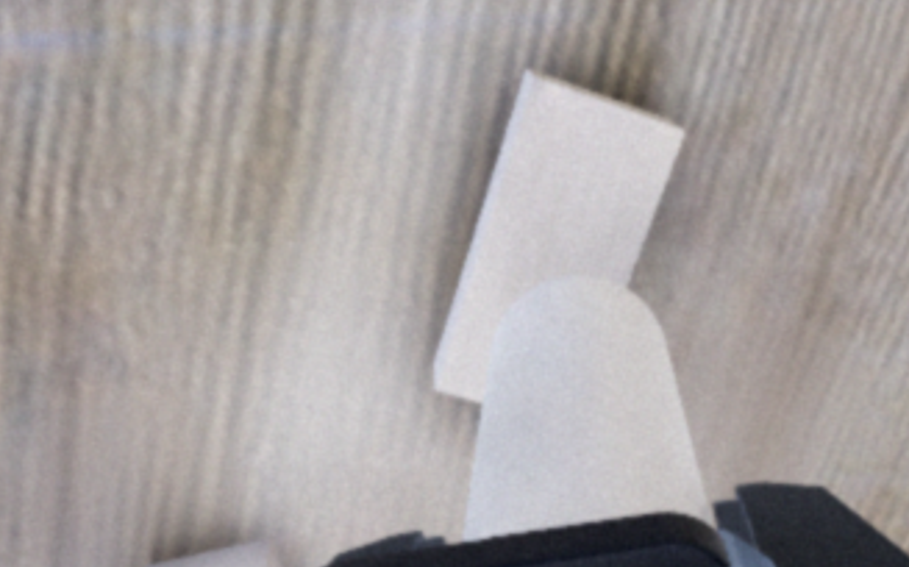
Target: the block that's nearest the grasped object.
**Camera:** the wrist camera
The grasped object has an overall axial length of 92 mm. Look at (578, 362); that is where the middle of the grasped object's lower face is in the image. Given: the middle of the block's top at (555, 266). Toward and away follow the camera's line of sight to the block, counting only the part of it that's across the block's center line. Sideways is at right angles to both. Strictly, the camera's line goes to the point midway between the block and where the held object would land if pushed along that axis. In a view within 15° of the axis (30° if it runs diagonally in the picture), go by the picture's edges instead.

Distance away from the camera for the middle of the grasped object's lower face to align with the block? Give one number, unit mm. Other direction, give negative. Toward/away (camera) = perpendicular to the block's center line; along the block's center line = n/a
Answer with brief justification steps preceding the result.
Leading end at (578, 362), block at (555, 266)
Gap along the axis ≈ 28.9 mm
Pushed straight on, it lands at (558, 311)
Its miss has a component of 42.6 px farther from the camera
Scale that way ≈ 5.15 px/mm
Offset = 42.6 / 5.15 = 8.3 mm
Answer: -8.3
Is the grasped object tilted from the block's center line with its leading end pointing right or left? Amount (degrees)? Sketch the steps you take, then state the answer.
Leading end at (578, 362)
50 mm back along its center line: (585, 498)
If it were straight, that would be at (629, 492)
The difference has a component of 42.8 px left
At about 7.77 px/mm, that's 42.8 / 7.77 = 5.5 mm
Its rear end leans asin(5.5 / 50) = 6° that way, so its leading end points right
Answer: 6° right
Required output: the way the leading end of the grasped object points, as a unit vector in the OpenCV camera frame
[0.00, -0.48, 0.88]
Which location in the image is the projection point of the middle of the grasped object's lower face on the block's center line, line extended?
(574, 312)
